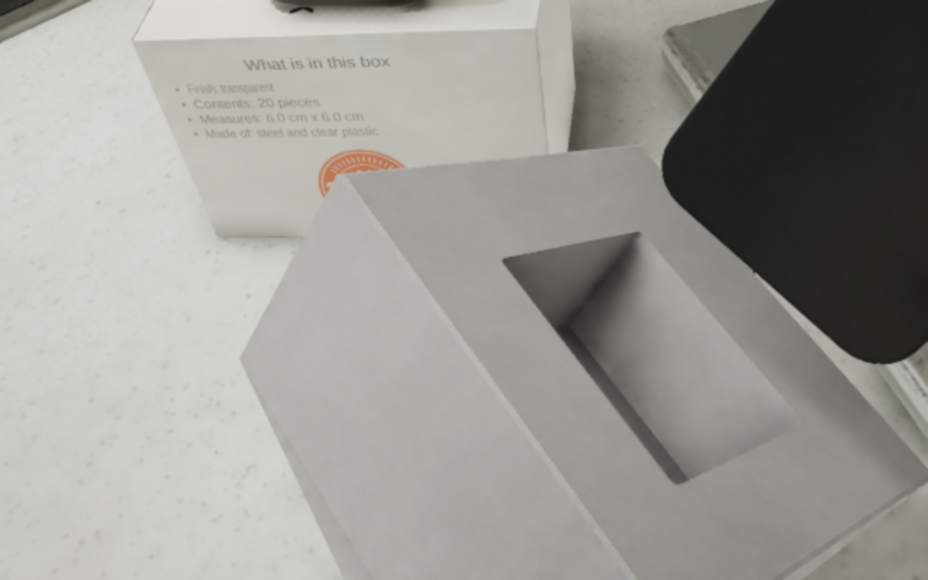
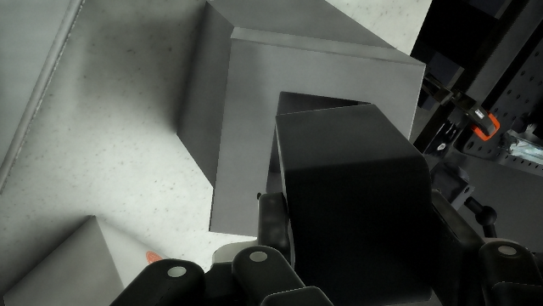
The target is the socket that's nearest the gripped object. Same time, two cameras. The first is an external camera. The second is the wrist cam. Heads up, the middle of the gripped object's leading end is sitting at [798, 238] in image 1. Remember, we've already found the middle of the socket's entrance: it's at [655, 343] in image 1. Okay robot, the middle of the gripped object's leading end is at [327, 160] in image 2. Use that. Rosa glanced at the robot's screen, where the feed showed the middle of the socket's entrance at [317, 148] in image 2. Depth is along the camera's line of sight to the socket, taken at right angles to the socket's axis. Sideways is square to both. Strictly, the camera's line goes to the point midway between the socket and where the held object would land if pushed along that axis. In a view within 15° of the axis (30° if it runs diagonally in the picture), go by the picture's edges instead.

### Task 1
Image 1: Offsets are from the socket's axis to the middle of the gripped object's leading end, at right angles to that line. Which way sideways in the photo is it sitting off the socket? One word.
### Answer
right

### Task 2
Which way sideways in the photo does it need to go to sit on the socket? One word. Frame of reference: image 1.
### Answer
left

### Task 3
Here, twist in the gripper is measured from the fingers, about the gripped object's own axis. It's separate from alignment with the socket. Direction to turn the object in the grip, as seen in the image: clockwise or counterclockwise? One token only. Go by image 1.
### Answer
clockwise

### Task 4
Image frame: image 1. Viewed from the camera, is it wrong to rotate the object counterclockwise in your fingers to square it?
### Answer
Yes

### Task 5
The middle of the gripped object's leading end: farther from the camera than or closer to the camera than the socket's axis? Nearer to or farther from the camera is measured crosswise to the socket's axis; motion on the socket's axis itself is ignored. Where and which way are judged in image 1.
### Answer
Closer

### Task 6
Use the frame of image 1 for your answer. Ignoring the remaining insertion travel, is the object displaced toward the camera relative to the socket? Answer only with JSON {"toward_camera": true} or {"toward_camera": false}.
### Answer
{"toward_camera": true}

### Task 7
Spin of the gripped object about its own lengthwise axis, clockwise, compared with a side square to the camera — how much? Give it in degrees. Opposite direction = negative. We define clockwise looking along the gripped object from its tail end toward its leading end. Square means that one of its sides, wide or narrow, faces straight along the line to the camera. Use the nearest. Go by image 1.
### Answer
2

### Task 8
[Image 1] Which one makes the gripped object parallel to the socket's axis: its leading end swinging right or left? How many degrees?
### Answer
0°

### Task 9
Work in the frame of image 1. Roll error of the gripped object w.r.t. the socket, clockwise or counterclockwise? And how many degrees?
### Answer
Counterclockwise, 14°

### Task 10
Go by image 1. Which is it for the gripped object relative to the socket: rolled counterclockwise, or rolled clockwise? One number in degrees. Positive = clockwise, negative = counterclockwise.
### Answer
-14

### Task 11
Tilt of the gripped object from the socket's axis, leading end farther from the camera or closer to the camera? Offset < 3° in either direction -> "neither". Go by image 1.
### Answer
neither
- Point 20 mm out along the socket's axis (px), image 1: [719, 271]
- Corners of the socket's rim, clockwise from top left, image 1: [498, 258], [640, 231], [805, 423], [675, 487]
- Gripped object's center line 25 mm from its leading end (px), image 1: [902, 126]
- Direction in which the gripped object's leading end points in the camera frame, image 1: [-0.45, 0.66, 0.60]
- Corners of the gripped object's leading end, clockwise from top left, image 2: [274, 118], [372, 106], [377, 200], [284, 211]
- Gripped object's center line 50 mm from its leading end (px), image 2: [347, 210]
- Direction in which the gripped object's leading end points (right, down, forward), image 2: [-0.03, -0.32, 0.95]
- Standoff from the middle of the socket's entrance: 34.8 mm
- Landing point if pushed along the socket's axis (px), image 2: [318, 136]
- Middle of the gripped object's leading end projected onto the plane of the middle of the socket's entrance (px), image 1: [678, 367]
